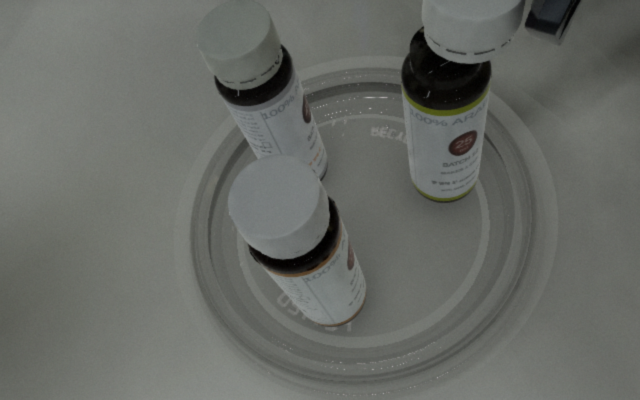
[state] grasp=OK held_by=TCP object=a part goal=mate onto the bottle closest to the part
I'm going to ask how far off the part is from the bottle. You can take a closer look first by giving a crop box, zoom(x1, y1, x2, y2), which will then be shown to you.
zoom(370, 0, 590, 220)
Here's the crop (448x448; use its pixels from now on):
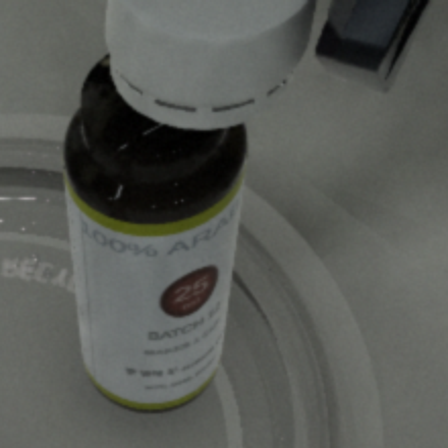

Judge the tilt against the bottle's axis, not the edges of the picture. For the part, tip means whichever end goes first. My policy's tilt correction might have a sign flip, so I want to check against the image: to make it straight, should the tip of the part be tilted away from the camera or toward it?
The tip should be tilted away from the camera.
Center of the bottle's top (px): (154,93)
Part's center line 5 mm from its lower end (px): (205,28)
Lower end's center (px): (201,62)
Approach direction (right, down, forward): [0.20, 0.44, 0.88]

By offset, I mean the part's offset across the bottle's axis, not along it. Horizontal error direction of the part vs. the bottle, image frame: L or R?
R

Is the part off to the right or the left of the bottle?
It's off to the right.

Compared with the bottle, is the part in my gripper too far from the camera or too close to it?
It's too close to the camera.

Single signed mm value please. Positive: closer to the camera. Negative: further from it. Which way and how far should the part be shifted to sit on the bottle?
-3
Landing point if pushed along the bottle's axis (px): (197,114)
